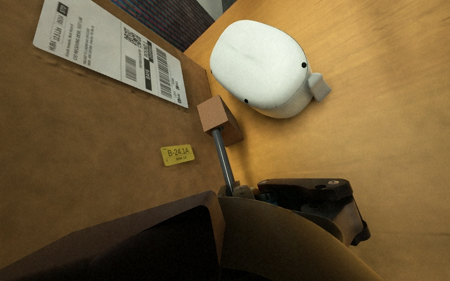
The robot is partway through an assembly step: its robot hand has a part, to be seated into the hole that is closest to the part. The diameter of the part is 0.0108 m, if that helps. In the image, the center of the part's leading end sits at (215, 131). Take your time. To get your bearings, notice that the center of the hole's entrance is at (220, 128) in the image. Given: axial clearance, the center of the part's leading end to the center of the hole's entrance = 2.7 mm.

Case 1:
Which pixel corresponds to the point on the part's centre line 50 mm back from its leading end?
(225, 166)

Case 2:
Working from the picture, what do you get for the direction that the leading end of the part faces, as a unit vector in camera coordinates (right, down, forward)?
[-0.26, -0.85, 0.46]

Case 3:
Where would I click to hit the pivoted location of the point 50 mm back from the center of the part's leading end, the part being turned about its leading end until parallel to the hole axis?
(227, 166)

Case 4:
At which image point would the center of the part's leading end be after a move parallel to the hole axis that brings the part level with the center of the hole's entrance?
(215, 129)

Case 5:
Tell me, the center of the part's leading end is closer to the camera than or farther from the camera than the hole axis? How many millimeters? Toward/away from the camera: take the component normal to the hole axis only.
Can't tell exactly from this view: probably between 9 mm closer and 3 mm farther. I'd look again from closer, or from another side.
